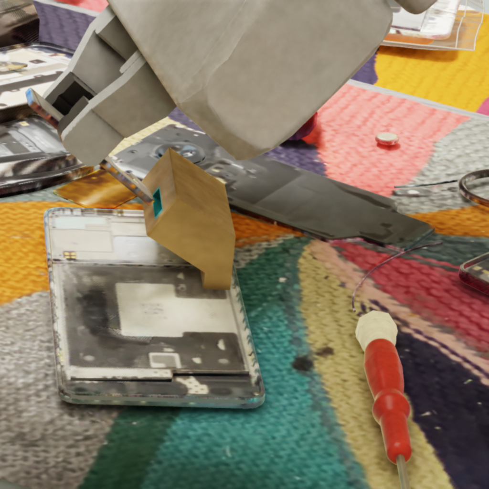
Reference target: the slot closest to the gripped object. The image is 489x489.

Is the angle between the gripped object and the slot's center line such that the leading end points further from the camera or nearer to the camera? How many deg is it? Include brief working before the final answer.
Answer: If it were straight, the gripped object would be seen about 72° from end-on
It's seen about 65° from end-on
Its back end leans 72 - 65 = 7° nearer to the camera, so its leading end points further from the camera
Answer: further, 7°
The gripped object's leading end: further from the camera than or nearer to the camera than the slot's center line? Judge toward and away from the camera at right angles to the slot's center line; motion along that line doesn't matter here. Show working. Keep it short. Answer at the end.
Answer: Leading end at [151, 198], slot at [157, 202]
Gap along the axis ≈ 4.5 mm
Pushed straight in, it lands at [160, 204]
Its miss has a component of 3.6 px nearer to the camera
Scale that way ≈ 0.78 px/mm
Offset = 3.6 / 0.78 = 4.6 mm
Answer: nearer
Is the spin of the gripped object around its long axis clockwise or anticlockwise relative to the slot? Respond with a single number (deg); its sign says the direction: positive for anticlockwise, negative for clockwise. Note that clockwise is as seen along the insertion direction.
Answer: 7
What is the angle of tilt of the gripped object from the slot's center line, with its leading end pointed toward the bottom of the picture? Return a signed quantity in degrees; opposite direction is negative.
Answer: 6
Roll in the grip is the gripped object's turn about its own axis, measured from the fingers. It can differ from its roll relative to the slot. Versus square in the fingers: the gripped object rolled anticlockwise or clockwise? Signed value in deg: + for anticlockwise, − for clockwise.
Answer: -1
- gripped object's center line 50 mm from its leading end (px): [59, 121]
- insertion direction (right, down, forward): [0.78, 0.51, 0.35]
